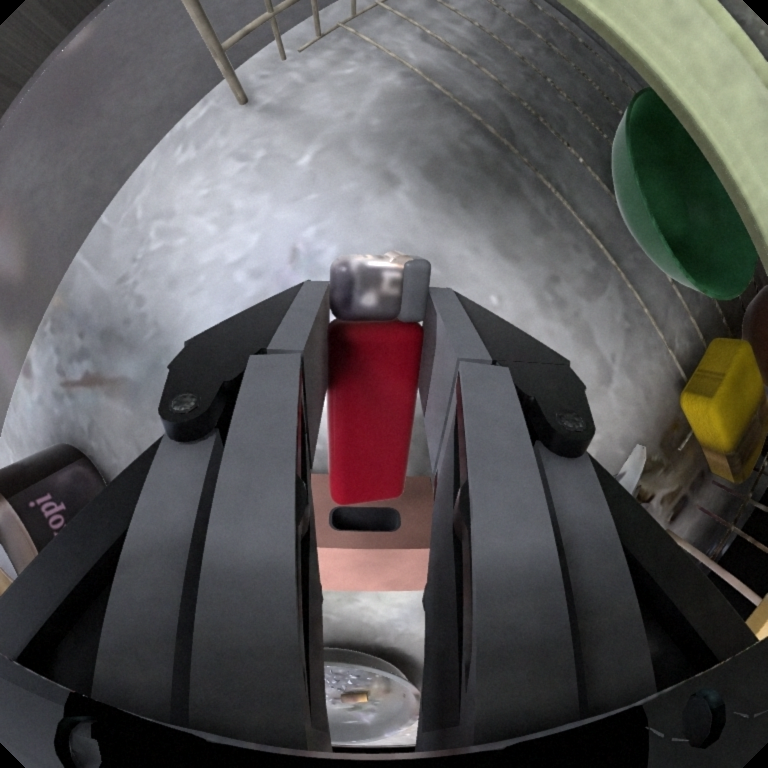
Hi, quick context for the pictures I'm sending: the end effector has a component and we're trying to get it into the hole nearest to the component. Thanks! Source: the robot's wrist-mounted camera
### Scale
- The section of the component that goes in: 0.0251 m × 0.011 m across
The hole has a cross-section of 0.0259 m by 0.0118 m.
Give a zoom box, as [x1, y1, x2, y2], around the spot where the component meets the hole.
[130, 280, 530, 680]
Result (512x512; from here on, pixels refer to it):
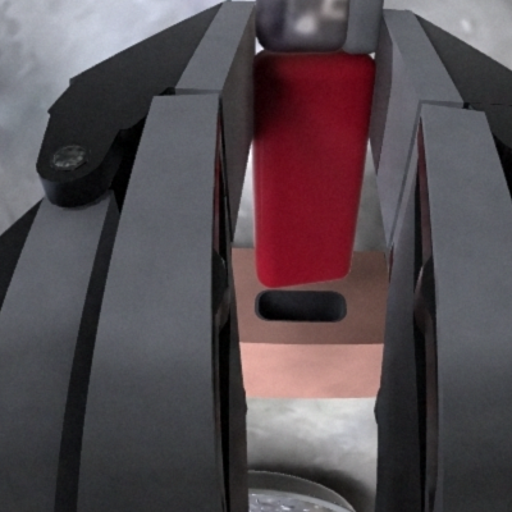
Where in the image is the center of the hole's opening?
x=300, y=305
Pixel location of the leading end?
x=302, y=275
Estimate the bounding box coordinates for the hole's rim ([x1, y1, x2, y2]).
[258, 290, 342, 321]
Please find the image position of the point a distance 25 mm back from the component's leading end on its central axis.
x=307, y=202
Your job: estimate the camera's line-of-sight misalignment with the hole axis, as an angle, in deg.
39
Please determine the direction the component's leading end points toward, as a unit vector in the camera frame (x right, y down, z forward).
[-0.07, 0.87, 0.48]
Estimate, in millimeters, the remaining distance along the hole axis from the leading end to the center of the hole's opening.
21 mm
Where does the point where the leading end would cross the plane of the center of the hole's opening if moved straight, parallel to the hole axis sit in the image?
x=300, y=322
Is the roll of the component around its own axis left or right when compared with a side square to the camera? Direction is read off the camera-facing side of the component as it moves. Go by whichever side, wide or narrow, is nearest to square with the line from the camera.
right
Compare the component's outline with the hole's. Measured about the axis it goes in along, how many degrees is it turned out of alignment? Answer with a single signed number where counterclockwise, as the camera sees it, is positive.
+12 degrees
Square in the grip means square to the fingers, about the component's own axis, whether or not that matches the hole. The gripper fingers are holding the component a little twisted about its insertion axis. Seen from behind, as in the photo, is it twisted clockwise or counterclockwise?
Counterclockwise
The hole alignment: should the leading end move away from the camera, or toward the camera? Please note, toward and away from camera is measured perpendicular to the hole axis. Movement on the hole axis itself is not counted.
away
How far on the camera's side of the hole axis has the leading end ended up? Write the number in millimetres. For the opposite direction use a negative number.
6
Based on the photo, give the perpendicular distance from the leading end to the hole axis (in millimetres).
6
